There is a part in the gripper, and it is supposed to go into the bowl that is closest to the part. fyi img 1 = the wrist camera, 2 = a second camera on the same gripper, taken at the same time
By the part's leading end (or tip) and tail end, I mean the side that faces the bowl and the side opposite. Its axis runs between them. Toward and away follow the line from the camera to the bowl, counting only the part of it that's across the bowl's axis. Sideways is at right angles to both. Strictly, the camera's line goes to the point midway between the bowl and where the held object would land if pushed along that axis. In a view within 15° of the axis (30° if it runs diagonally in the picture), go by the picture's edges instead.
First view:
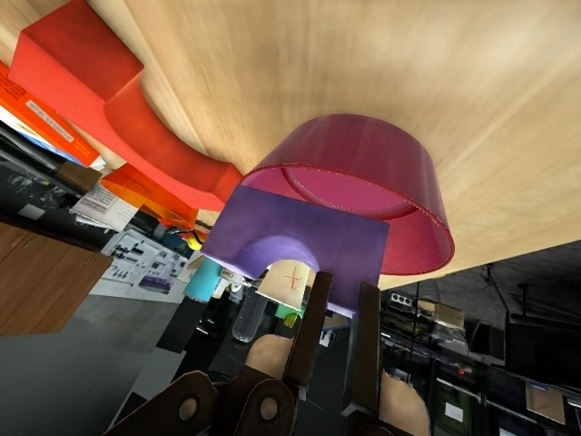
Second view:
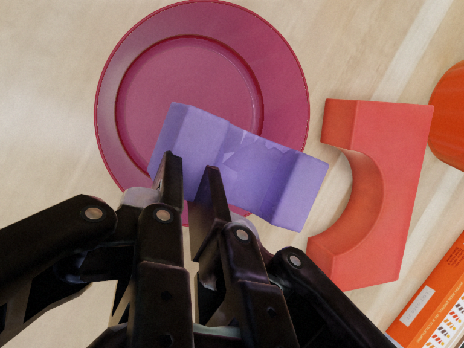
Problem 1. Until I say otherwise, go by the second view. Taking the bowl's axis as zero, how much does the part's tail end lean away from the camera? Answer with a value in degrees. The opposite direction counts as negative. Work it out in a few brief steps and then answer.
If it were straight, the part would be seen about 24° from end-on
It's seen about 23° from end-on
Its tail end leans 24 - 23 = 1° toward the camera, so its leading end points away from the camera
Answer: -1

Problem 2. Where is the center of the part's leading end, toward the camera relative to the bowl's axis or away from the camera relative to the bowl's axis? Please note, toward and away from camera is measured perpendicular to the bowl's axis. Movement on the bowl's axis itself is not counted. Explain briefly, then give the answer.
The second view: leading end at (223, 159), bowl at (215, 123)
The first view: leading end at (308, 218), bowl at (328, 235)
Let g be the gap along the axis, d the offset away from the second view's camera, and s the offset downward in the second view
s ≈ 16.0 mm
In the second view it looks 10.1 mm out along the axis: 0.34 g + 0.93 d - 0.13 s = 10.1
In the first view it looks -5.0 mm out along the axis: 0.93 g + 0.01 d - 0.37 s = -5.0
Solving: g = 0.9 mm, d = 12.8 mm
Answer: Away

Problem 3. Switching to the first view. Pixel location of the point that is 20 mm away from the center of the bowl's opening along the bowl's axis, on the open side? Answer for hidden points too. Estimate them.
(318, 266)

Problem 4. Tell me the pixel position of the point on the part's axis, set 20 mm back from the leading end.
(295, 252)

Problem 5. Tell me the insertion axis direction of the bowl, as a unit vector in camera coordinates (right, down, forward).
[0.37, -0.85, 0.38]

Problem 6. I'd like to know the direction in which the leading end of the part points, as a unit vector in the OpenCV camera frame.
[0.35, -0.85, 0.38]

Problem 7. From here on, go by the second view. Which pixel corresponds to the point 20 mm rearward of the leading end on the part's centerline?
(236, 167)

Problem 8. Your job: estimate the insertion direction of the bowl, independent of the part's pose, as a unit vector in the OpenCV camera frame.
[-0.37, -0.25, 0.90]

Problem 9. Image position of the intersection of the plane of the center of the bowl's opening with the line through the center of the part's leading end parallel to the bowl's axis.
(222, 159)

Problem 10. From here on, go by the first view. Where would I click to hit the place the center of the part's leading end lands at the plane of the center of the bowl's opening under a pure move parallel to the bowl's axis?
(308, 216)
